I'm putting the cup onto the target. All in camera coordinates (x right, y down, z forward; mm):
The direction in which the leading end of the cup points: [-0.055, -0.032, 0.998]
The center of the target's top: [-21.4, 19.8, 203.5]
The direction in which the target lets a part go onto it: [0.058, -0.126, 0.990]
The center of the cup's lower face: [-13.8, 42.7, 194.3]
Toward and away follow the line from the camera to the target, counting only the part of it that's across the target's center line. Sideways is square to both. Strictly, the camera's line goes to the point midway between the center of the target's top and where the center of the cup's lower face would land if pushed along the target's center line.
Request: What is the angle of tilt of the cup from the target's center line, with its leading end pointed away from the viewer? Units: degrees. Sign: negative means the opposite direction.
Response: 8
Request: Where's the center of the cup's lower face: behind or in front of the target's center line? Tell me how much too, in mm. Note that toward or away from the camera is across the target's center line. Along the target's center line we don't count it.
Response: behind, 15.4 mm
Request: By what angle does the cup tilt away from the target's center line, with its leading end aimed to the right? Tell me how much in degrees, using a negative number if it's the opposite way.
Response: -3
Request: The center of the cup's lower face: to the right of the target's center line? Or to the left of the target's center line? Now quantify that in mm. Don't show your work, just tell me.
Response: right, 17.2 mm
